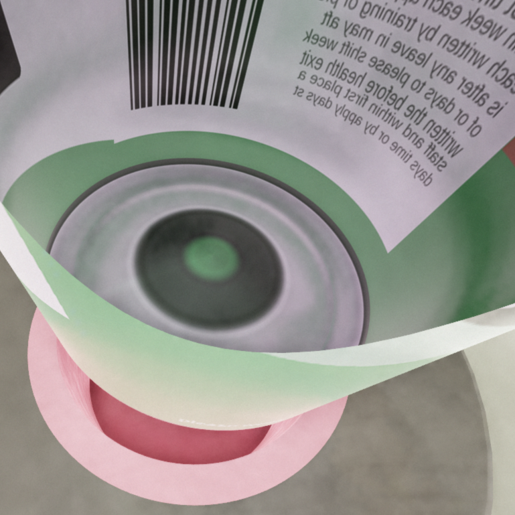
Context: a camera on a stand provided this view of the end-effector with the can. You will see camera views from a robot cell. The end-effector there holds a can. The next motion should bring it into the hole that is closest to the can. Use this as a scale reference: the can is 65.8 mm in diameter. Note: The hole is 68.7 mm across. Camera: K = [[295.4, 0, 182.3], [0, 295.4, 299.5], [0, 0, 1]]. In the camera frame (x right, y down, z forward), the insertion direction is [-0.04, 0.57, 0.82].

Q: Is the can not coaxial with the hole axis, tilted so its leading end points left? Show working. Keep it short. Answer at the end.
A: Leading end at [208, 268]
30 mm back along its center line: [248, 132]
If it were straight, that would be at [232, 123]
The difference has a component of 17.1 px right
At about 7.55 px/mm, that's 17.1 / 7.55 = 2.3 mm
Its top leans asin(2.3 / 30) = 4° that way, so its leading end points left
Answer: yes
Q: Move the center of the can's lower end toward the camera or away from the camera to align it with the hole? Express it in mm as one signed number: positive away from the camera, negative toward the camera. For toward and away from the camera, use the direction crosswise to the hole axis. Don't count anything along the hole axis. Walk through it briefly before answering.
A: Leading end at [208, 268], hole at [191, 316]
Gap along the axis ≈ 17.8 mm
Pushed straight in, it lands at [201, 312]
Its miss has a component of 5.6 px away from the camera
Scale that way ≈ 3.18 px/mm
Offset = 5.6 / 3.18 = 1.8 mm
Answer: -1.8
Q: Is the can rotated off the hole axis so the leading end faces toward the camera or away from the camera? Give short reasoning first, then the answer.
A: If it were straight, the can would be seen about 41° from end-on
It's seen about 38° from end-on
Its top leans 41 - 38 = 3° toward the camera, so its leading end points away from the camera
Answer: away
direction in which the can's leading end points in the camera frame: [-0.10, 0.51, 0.86]
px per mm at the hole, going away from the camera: 3.2
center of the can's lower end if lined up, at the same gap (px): [196, 273]
